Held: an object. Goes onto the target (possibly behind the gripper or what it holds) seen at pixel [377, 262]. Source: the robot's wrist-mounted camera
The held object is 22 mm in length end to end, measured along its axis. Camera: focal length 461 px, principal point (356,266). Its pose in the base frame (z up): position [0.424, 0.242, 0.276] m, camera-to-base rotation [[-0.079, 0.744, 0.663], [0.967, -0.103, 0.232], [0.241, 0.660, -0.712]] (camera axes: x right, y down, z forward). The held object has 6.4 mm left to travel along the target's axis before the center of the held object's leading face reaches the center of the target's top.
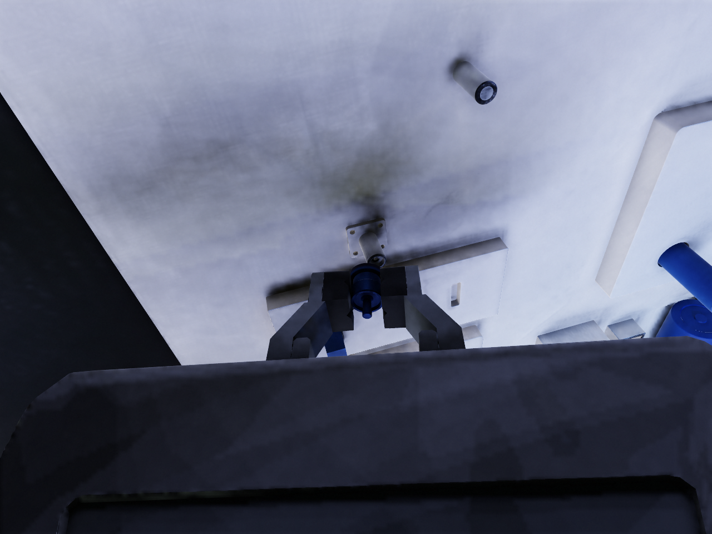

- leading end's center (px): (366,275)
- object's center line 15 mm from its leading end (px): (367,302)
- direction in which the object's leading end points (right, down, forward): [0.01, -0.68, 0.73]
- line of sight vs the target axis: 45°
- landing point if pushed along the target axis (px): (362,264)
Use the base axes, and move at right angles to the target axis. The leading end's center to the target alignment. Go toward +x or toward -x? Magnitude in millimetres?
0.4 mm -x
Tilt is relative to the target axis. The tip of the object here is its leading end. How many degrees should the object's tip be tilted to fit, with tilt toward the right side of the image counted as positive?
-14°
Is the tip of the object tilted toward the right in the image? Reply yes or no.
yes
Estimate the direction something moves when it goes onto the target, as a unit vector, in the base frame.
[0.00, 0.00, -1.00]
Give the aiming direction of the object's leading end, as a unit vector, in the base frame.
[-0.02, 0.25, -0.97]
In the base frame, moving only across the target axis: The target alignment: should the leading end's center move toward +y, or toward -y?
+y
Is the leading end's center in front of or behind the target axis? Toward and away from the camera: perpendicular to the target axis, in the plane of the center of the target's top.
in front
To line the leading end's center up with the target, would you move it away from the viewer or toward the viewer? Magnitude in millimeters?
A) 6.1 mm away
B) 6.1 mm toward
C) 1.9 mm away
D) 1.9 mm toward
C
